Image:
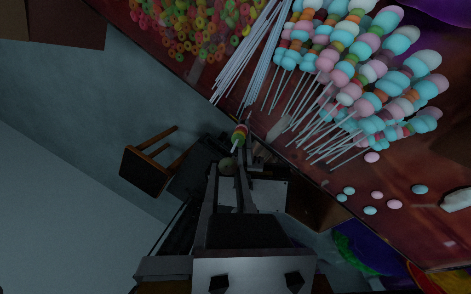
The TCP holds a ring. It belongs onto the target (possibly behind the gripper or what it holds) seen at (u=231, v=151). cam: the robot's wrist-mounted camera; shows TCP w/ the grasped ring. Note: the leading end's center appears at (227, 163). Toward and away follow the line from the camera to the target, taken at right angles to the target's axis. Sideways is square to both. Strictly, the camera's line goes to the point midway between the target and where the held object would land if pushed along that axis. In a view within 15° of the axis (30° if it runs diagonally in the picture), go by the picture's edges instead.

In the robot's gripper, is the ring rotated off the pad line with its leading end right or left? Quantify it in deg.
Hard to tell from this view: somewhere between 23 degrees left and 7 degrees right. A closer look or another angle would help.
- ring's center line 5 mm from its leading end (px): (228, 167)
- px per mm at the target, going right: 0.9
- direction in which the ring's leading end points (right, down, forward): [-0.06, -0.53, 0.85]
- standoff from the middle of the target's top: 22.3 mm
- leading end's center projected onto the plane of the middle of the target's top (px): (233, 152)
